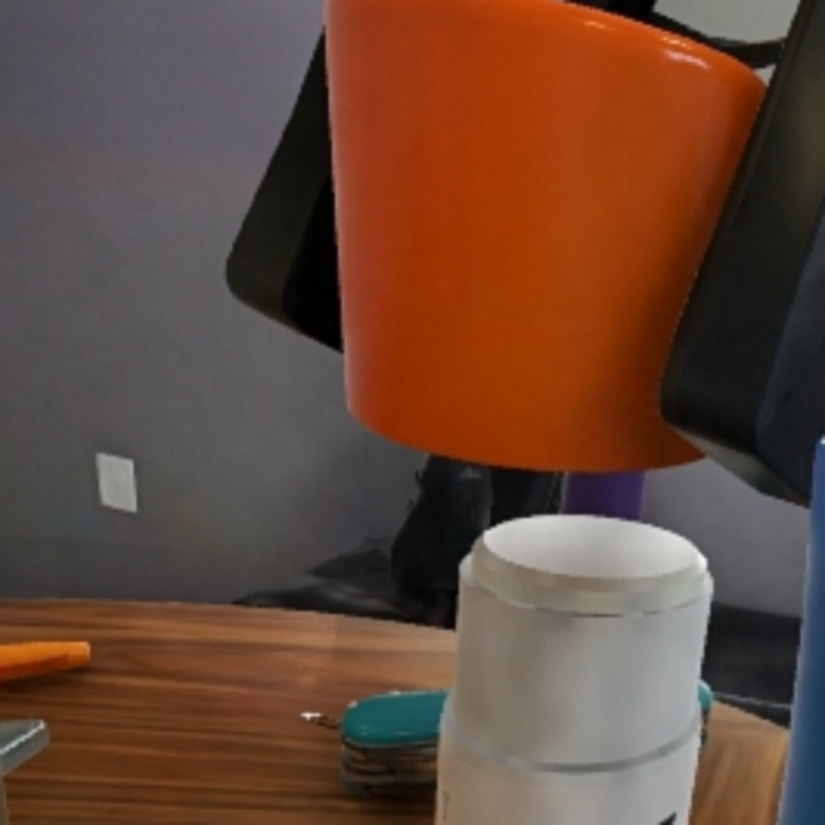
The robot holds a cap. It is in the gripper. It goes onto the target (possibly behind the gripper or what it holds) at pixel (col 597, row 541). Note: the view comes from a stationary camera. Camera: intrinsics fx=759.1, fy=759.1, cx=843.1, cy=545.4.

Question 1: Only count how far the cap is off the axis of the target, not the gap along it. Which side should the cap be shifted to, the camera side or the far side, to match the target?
The far side, 14.1 mm.

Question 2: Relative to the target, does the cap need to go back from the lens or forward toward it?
Back from the lens, 14.1 mm.

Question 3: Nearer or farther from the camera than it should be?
nearer

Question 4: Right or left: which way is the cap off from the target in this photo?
It's off to the left.

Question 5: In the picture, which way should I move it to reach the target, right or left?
right

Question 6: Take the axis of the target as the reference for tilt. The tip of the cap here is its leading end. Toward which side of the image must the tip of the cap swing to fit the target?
Left

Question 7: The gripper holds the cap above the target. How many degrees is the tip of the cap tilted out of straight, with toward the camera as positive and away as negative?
-6°

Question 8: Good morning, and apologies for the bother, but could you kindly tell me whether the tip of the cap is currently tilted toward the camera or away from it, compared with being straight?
Away

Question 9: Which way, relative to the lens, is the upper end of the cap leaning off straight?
Toward the lens
